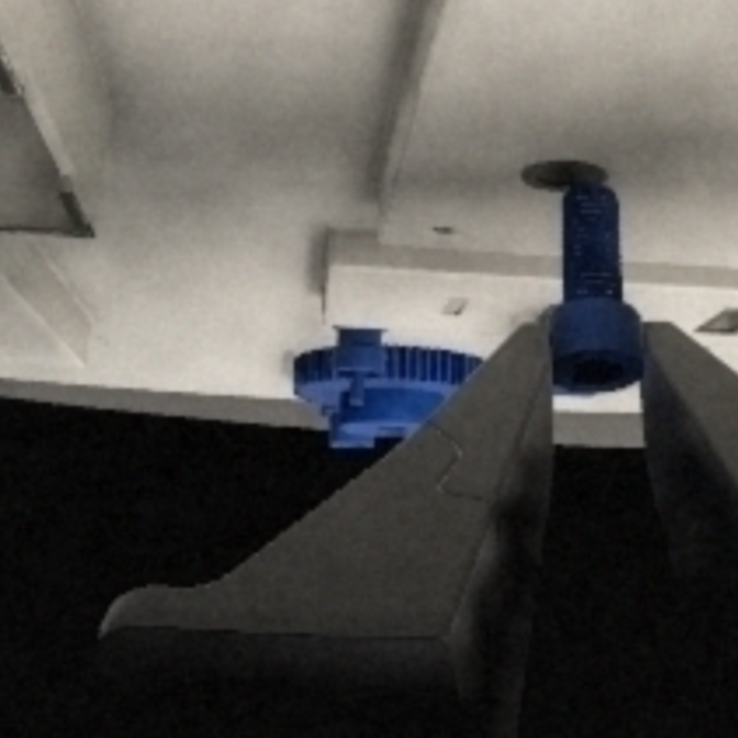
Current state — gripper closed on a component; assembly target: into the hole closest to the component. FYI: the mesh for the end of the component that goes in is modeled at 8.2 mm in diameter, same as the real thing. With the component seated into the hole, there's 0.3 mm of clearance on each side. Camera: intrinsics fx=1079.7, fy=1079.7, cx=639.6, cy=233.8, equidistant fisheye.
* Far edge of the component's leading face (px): x=590, y=216
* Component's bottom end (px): x=590, y=199
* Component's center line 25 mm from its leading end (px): x=596, y=352
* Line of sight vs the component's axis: 53°
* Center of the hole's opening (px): x=564, y=176
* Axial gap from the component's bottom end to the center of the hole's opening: 3.5 mm

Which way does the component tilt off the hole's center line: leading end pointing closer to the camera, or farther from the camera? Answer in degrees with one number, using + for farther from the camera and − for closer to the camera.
17
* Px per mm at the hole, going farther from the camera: 2.5

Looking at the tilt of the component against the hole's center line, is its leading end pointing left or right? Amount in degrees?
Left, 1°
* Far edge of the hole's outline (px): x=564, y=187

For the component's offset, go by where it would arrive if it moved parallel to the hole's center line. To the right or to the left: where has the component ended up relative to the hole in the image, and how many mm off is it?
To the right, 3.7 mm

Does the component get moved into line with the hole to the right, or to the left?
left
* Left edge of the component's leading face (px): x=561, y=199
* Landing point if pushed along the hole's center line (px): x=589, y=176
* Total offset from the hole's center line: 3.7 mm
